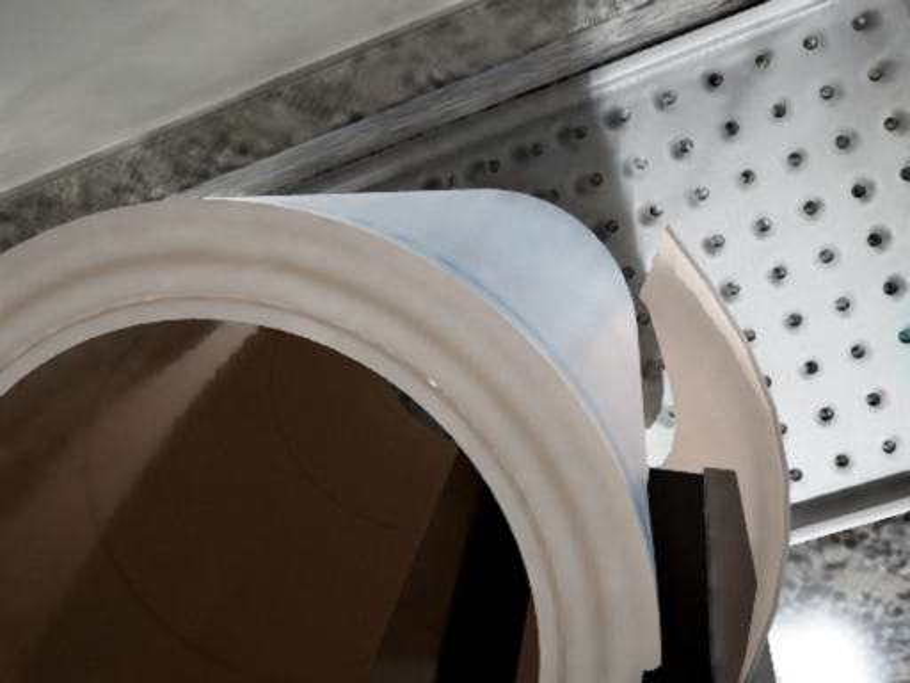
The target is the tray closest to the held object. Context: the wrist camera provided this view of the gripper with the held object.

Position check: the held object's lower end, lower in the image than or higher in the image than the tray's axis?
Higher
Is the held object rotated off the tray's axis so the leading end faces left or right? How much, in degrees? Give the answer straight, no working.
0°
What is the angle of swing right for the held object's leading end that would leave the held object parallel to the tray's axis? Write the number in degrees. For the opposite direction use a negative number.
0
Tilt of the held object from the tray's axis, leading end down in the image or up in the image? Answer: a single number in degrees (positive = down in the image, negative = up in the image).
-1
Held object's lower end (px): (486, 343)
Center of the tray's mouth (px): (489, 379)
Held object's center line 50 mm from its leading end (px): (465, 366)
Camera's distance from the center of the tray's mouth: 37.1 cm
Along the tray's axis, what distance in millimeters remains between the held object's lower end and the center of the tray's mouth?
Hard to tell when looking along the axis: about 0 to 12 mm. A look from the side would help.
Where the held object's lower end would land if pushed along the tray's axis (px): (487, 342)
